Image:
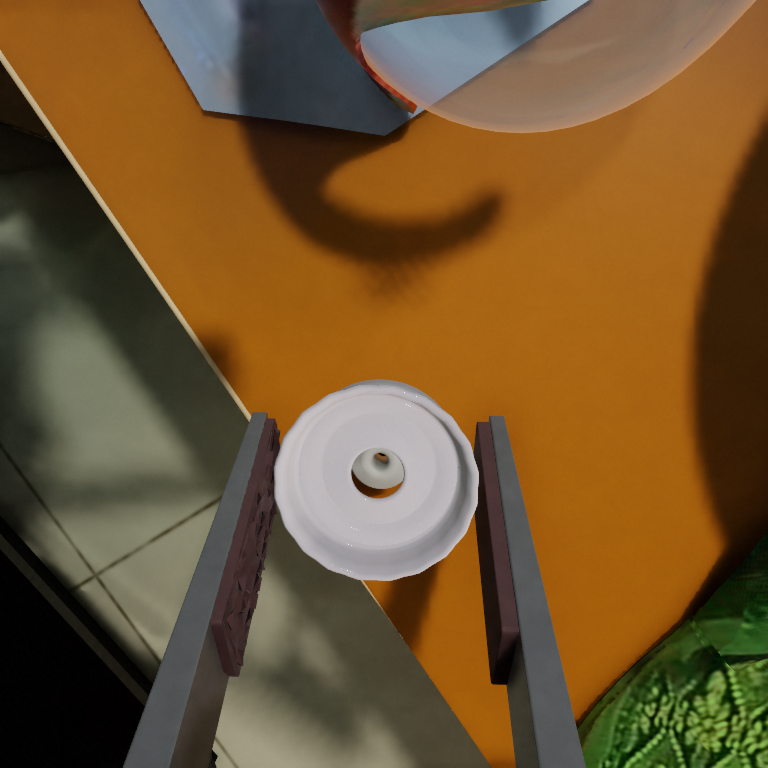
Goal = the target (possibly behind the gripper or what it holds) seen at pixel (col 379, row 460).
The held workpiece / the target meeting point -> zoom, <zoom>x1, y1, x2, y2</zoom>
<zoom>310, 340, 560, 590</zoom>
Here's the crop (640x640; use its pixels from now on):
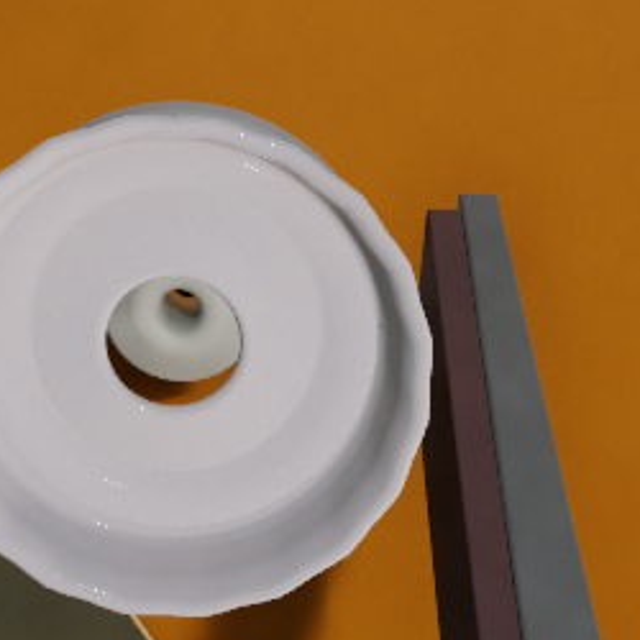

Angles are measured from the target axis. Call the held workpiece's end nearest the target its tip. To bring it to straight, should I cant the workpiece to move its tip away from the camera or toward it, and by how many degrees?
Tip toward the camera, 2.0°

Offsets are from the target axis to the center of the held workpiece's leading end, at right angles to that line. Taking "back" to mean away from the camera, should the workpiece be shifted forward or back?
back

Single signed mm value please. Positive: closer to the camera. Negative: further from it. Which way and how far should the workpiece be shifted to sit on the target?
-2

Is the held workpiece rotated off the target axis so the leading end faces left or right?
Left

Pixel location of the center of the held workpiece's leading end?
(179, 298)

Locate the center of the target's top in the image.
(178, 308)

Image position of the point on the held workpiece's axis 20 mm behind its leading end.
(169, 363)

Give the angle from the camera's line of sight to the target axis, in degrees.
19.3°

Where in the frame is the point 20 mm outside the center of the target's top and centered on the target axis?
(153, 375)

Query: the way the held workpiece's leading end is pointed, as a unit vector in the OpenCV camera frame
[0.04, -0.18, 0.98]

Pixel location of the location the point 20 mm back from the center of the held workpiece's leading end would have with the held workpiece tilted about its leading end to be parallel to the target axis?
(154, 365)

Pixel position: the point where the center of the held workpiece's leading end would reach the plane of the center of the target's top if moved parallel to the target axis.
(183, 288)

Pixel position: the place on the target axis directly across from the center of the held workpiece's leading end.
(174, 318)
